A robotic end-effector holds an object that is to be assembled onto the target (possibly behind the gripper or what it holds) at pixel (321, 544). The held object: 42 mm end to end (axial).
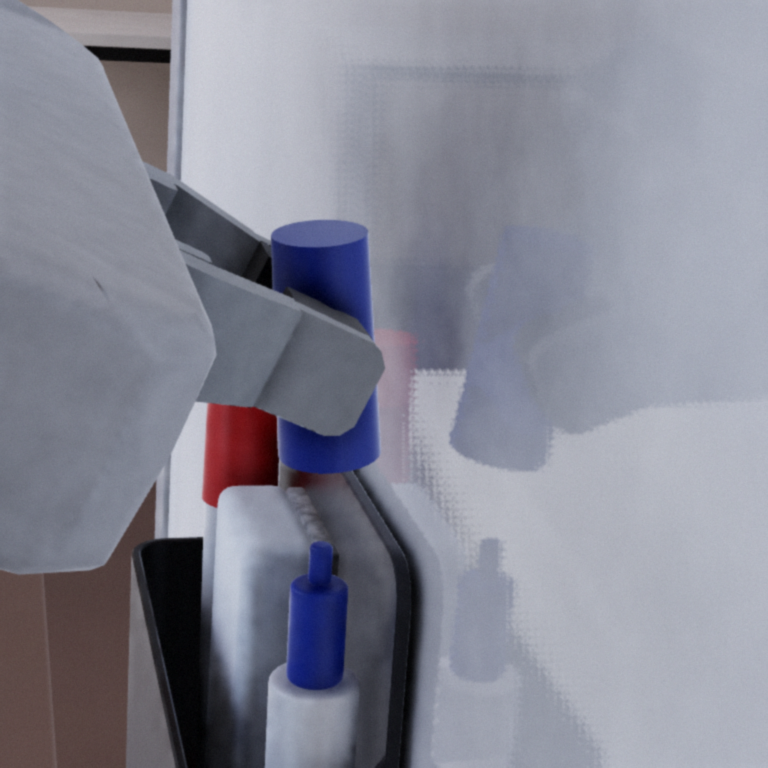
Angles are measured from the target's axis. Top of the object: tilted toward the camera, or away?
Toward
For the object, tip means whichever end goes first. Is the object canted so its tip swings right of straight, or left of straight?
Right
